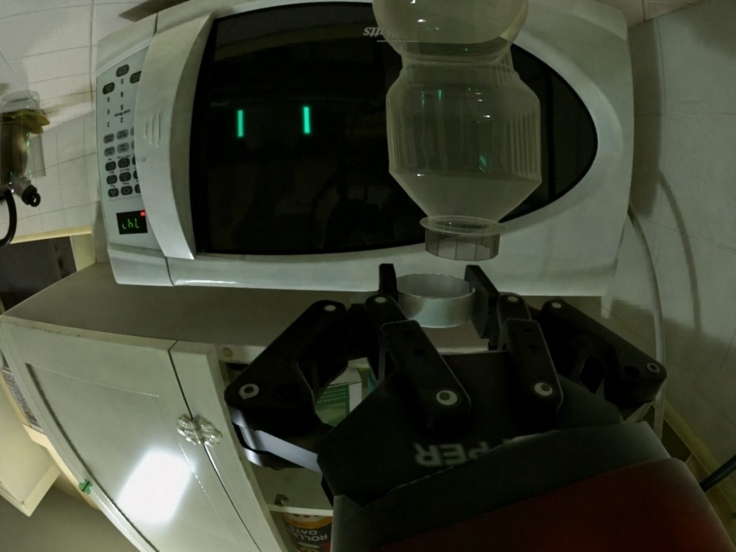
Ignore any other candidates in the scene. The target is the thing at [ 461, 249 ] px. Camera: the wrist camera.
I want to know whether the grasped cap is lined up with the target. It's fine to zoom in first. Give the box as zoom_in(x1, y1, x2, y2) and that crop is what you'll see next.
zoom_in(270, 150, 510, 390)
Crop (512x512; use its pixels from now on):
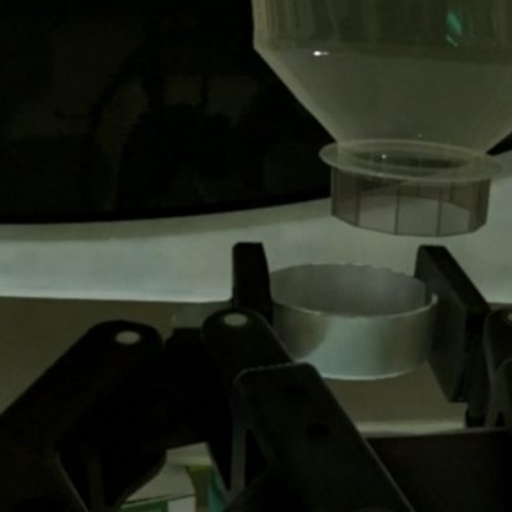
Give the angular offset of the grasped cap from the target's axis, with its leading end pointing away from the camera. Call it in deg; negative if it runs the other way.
4.1
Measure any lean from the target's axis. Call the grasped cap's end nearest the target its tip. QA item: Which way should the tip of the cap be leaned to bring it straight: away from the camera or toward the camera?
The tip should be leaned 4.1° toward the camera.
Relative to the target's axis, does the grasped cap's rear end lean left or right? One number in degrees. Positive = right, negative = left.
-0.2
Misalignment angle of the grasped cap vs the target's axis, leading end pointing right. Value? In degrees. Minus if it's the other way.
0.2
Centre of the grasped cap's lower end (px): (348, 287)
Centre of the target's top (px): (407, 213)
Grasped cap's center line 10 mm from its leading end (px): (345, 328)
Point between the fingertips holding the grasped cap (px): (337, 279)
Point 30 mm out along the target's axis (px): (396, 338)
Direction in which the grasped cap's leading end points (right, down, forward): [0.01, -0.96, -0.28]
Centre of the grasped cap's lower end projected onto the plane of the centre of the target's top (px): (353, 212)
